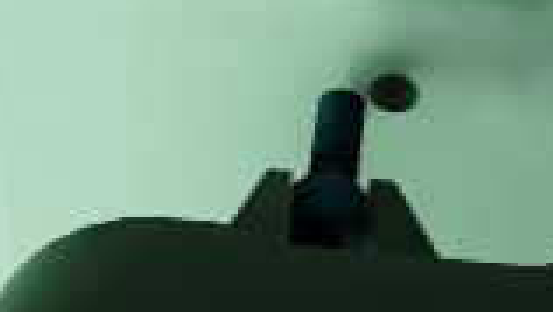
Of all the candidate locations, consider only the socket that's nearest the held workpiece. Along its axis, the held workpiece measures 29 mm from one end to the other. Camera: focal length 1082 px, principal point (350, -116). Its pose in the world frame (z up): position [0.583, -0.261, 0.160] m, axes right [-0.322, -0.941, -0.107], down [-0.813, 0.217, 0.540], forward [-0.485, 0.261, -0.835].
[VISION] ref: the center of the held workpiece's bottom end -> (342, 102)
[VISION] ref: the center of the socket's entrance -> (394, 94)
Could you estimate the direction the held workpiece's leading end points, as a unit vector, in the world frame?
[0.05, -0.01, -1.00]

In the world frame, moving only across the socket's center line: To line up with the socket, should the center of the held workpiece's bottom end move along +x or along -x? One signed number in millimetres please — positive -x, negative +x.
3.6

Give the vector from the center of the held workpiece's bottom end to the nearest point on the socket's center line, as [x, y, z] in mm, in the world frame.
[-3.6, -7.9, 0.0]

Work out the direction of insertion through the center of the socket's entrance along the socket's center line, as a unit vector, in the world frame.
[0.00, 0.00, -1.00]

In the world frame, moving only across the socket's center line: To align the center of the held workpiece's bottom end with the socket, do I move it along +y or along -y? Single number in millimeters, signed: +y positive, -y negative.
-7.9

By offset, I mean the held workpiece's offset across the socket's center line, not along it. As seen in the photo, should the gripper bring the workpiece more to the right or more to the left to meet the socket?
It should bring it more to the right.
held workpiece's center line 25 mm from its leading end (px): (324, 223)
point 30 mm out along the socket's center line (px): (379, 231)
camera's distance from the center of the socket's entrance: 19.4 cm
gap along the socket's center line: 4.0 mm
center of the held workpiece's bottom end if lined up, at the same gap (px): (392, 110)
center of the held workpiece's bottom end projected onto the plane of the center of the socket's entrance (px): (345, 86)
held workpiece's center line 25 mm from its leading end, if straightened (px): (324, 217)
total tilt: 3°
